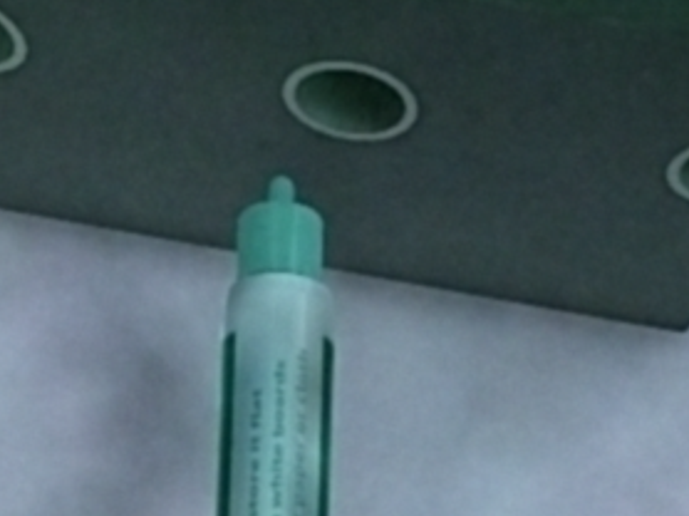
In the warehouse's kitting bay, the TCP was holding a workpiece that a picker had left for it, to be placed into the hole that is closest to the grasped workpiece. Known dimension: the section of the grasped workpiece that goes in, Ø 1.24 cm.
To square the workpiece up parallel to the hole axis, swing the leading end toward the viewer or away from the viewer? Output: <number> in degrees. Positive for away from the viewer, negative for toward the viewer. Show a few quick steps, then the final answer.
If it were straight, the workpiece would be seen about 64° from end-on
It's seen about 59° from end-on
Its tail end leans 64 - 59 = 5° toward the viewer, so its leading end points away from the viewer
=> -5
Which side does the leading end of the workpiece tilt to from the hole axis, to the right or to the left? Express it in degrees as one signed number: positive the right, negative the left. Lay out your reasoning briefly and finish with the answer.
Leading end at (281, 178)
30 mm back along its center line: (275, 369)
If it were straight, that would be at (247, 372)
The difference has a component of 27.7 px to the right
At about 6.88 px/mm, that's 27.7 / 6.88 = 4.0 mm
Its tail end leans asin(4.0 / 30) = 8° that way, so its leading end points to the left
=> -8
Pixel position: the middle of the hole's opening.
(349, 102)
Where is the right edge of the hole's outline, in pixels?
(405, 114)
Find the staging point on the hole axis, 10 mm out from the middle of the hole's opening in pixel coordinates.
(338, 166)
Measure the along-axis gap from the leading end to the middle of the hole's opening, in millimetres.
13.3 mm
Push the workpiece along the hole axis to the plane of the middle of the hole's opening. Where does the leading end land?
(296, 94)
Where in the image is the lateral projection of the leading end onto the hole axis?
(335, 187)
